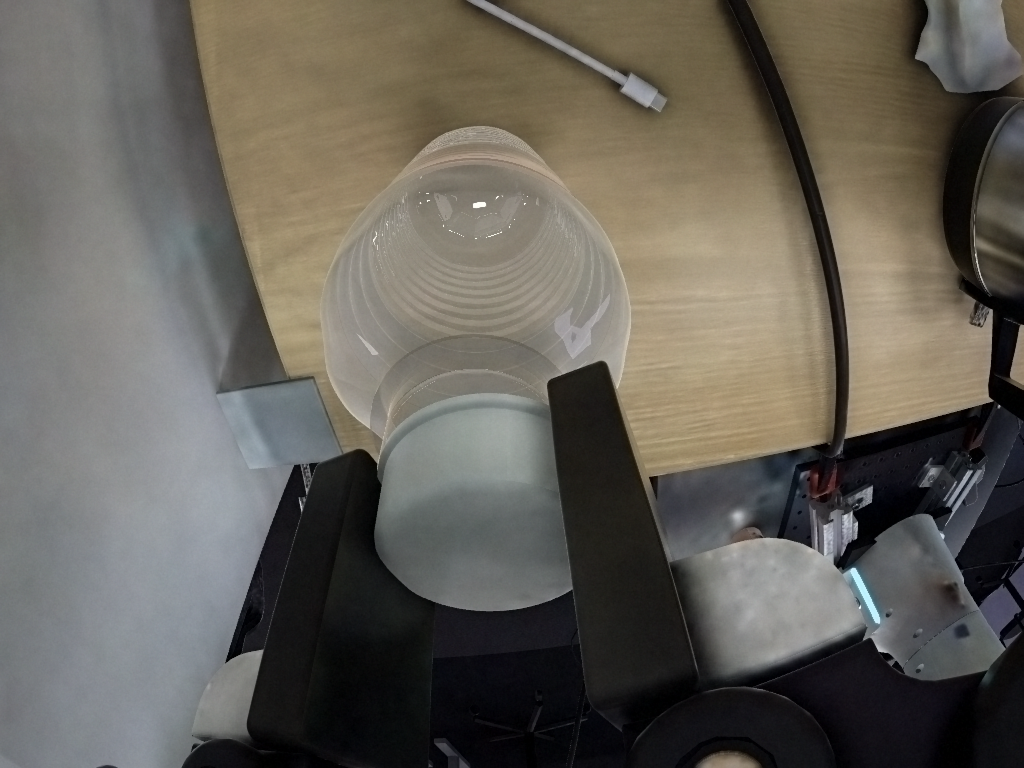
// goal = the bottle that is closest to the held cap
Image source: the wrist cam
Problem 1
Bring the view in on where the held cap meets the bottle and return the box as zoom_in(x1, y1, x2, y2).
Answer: zoom_in(300, 310, 630, 640)
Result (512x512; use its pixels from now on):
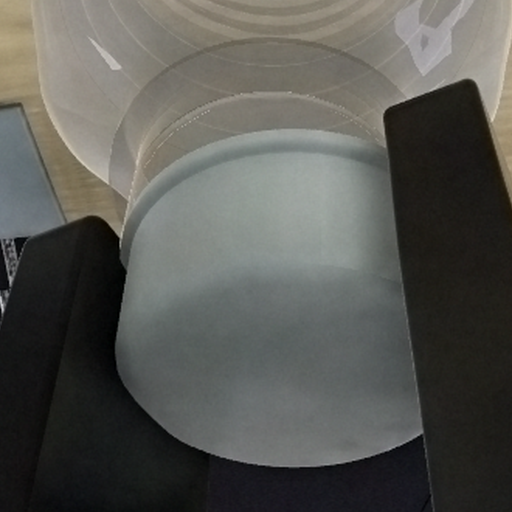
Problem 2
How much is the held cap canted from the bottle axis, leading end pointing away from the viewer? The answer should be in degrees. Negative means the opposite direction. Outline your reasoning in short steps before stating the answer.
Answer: Leading end at (294, 265)
10 mm back along its center line: (294, 362)
If it were straight, that would be at (297, 357)
The difference has a component of 5.1 px away from the viewer
At about 8.6 px/mm, that's 5.1 / 8.6 = 0.6 mm
Its tail end leans asin(0.6 / 10) = 3° that way, so its leading end points toward the viewer
Final answer: -3
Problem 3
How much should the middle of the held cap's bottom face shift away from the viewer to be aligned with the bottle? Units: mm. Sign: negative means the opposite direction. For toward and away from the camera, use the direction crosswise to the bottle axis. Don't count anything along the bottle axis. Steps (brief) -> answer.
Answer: Leading end at (294, 265), bottle at (271, 212)
Gap along the axis ≈ 6.9 mm
Pushed straight on, it lands at (292, 213)
Its miss has a component of 1.2 px away from the viewer
Scale that way ≈ 8.61 px/mm
Offset = 1.2 / 8.61 = 0.1 mm
Final answer: -0.1
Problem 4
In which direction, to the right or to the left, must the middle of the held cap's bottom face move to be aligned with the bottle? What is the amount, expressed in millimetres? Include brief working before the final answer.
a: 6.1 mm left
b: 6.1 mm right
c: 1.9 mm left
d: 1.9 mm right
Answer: Leading end at (294, 265), bottle at (271, 212)
Gap along the axis ≈ 6.9 mm
Pushed straight on, it lands at (292, 213)
Its miss has a component of 21.0 px to the right
Scale that way ≈ 11.13 px/mm
Offset = 21.0 / 11.13 = 1.9 mm
Final answer: c
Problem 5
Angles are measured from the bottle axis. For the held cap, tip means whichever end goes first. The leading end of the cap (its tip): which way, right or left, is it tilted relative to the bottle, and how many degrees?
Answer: Right, 2°
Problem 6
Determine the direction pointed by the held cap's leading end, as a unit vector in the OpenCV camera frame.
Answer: [-0.03, -0.58, 0.81]
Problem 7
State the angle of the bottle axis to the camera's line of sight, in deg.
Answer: 39
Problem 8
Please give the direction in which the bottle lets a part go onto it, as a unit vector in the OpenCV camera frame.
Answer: [-0.06, -0.53, 0.84]
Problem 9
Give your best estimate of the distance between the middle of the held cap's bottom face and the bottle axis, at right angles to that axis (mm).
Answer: 1.9
